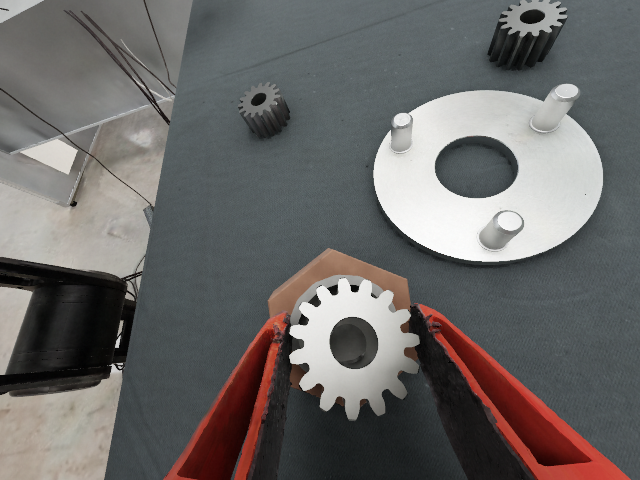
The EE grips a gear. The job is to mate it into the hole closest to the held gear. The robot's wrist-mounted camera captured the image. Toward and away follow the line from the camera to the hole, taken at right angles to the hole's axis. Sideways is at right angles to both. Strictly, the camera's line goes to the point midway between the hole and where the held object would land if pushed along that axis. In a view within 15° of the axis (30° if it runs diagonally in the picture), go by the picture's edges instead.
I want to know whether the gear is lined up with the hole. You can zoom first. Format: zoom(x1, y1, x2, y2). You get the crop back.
zoom(270, 250, 450, 430)
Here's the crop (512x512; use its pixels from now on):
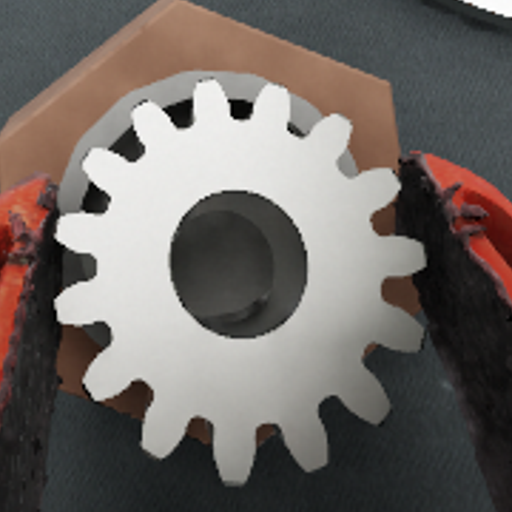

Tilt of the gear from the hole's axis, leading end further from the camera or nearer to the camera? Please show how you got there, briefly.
Leading end at x=221, y=264
20 mm back along its center line: x=233, y=262
If it were straight, that would be at x=249, y=332
The difference has a component of 63.8 px nearer to the camera
At about 8.41 px/mm, that's 63.8 / 8.41 = 7.6 mm
Its tail end leans asin(7.6 / 20) = 22° that way, so its leading end points further from the camera
Answer: Further
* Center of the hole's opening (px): x=211, y=229
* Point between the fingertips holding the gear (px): x=224, y=226
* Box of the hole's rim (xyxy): [80, 97, 342, 360]
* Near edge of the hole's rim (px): x=159, y=107
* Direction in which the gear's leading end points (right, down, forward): [0.03, 0.38, 0.92]
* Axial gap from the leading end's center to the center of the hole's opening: 13.0 mm
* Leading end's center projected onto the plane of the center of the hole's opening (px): x=208, y=233
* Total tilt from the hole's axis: 23°
